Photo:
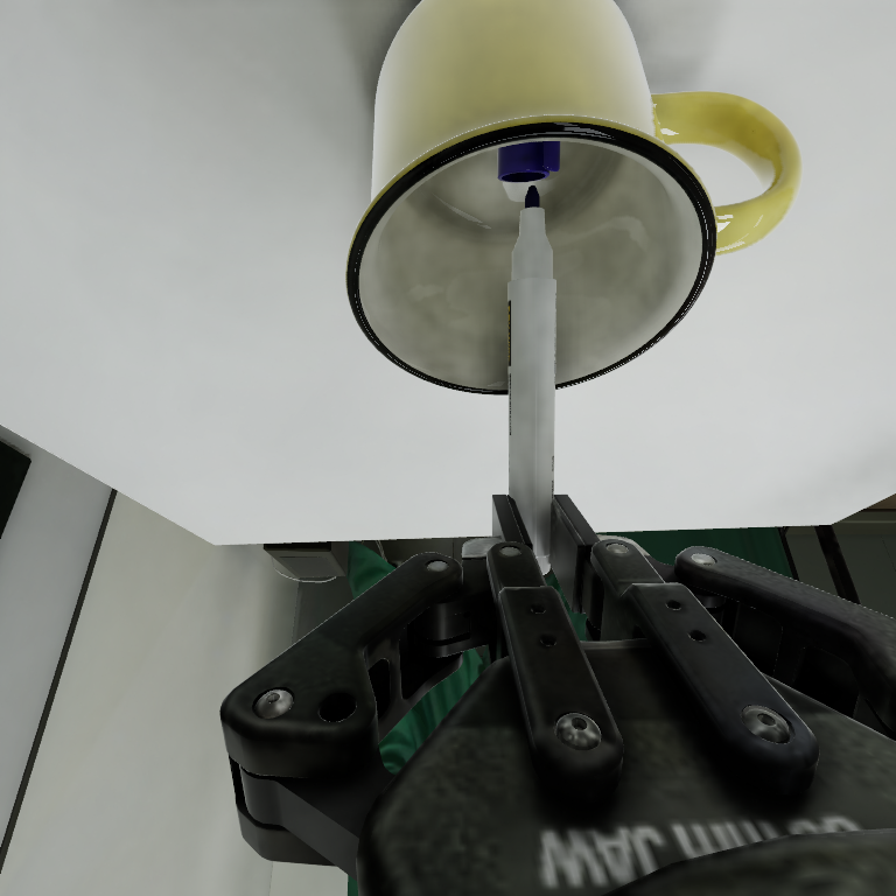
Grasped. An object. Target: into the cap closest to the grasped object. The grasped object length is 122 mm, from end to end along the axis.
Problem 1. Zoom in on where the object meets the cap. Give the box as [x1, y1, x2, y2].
[490, 170, 610, 290]
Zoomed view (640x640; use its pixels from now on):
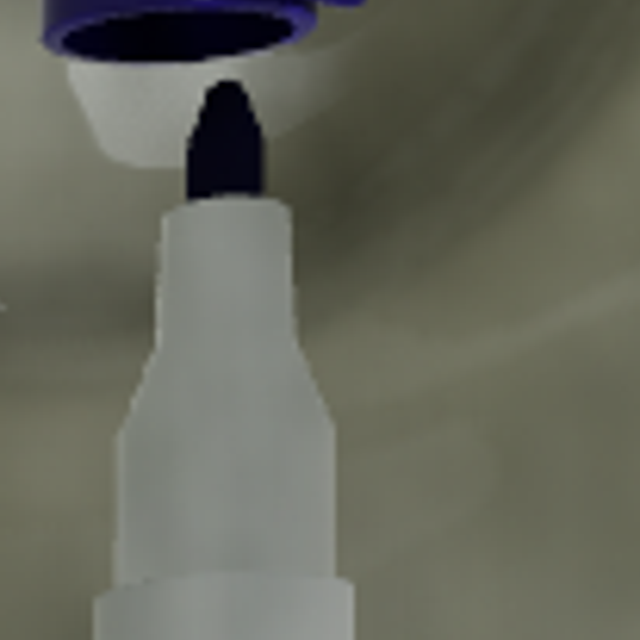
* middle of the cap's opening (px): (177, 36)
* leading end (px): (225, 78)
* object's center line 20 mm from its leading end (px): (224, 445)
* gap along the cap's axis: 2.4 mm
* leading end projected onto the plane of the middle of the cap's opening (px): (226, 32)
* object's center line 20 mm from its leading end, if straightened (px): (217, 454)
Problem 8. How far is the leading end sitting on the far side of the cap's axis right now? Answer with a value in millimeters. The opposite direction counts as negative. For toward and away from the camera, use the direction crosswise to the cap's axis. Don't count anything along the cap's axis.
-0.3
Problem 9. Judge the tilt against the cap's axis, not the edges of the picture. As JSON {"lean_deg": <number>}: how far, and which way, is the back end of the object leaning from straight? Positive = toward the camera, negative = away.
{"lean_deg": 9}
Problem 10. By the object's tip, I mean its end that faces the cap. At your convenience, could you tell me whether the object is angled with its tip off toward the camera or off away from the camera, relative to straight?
Away
